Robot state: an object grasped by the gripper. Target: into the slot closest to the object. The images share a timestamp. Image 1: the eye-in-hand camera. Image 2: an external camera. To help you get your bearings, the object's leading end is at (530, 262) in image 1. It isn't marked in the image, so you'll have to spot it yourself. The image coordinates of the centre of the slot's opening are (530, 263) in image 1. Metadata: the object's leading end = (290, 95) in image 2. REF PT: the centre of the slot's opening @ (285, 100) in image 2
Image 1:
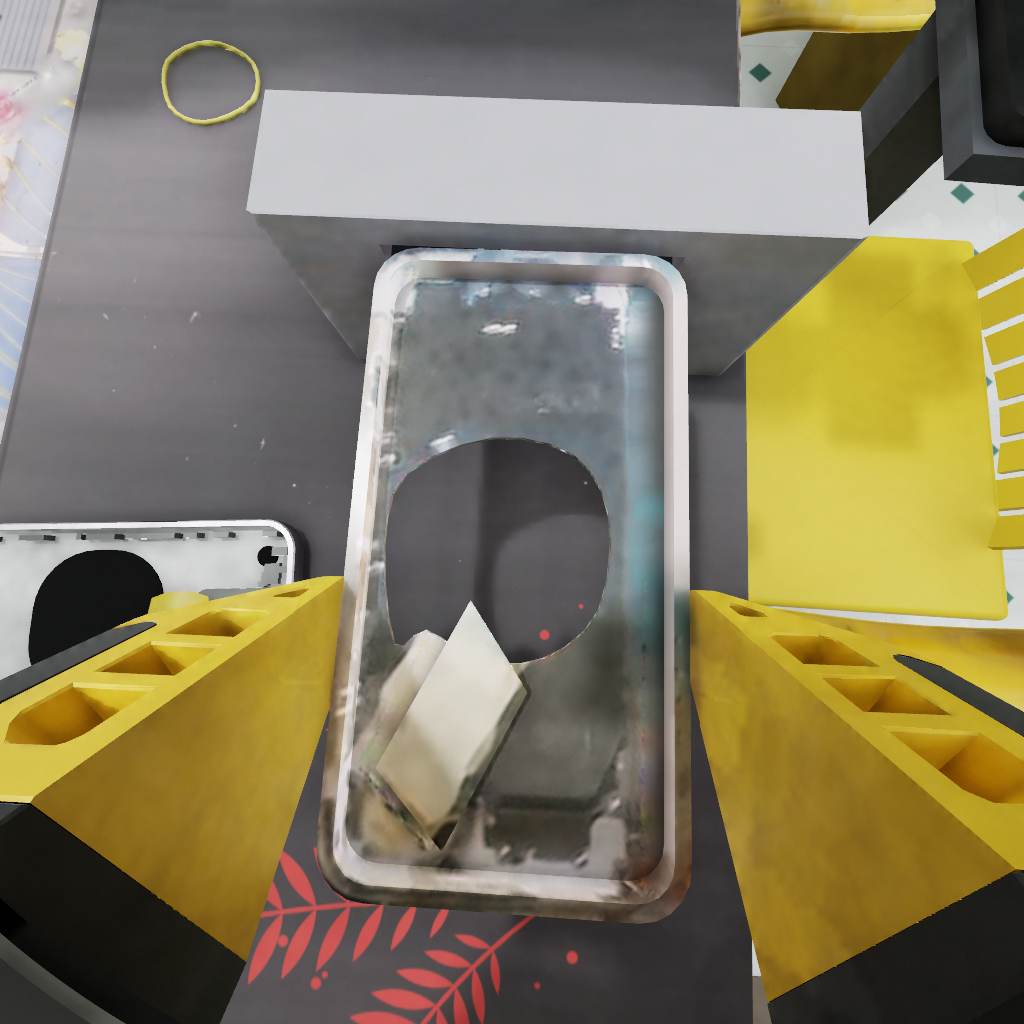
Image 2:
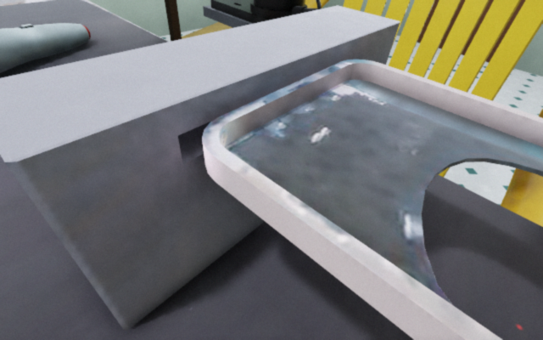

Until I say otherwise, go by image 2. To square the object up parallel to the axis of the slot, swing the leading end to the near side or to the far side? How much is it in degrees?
0°
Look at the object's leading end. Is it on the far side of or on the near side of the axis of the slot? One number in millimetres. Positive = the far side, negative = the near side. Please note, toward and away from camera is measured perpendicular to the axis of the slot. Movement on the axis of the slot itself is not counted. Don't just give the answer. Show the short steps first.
Image 2: leading end at (290, 95), slot at (285, 100)
Image 1: leading end at (530, 262), slot at (530, 263)
Let g be the gap along the axis, d the offset away from image 2's camera, and s the offset downward in image 2
s ≈ -2.0 mm
In image 2 it looks 0.6 mm out along the axis: 0.84 g + 0.55 d + 0.01 s = 0.6
In image 1 it looks -0.1 mm across the axis (right is positive): 0.84 d - 0.54 s = -0.1
Solving: g = 1.7 mm, d = -1.4 mm
So: -1.4
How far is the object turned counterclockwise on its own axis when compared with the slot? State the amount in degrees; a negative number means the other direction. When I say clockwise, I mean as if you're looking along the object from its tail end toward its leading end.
1
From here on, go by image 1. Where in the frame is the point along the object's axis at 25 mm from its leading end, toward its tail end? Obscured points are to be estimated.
(526, 350)
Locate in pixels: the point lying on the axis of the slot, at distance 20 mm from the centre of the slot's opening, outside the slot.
(527, 331)
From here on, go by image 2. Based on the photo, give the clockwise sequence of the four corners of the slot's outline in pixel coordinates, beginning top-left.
(177, 135), (351, 59), (346, 80), (182, 164)
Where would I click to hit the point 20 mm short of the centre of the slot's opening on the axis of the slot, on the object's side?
(336, 125)
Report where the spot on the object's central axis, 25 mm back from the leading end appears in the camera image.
(357, 128)
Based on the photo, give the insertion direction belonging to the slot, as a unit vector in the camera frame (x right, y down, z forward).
[-0.73, -0.49, 0.48]
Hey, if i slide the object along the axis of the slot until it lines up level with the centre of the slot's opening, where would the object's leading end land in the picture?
(286, 93)
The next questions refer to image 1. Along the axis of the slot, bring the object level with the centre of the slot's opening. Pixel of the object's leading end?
(530, 256)
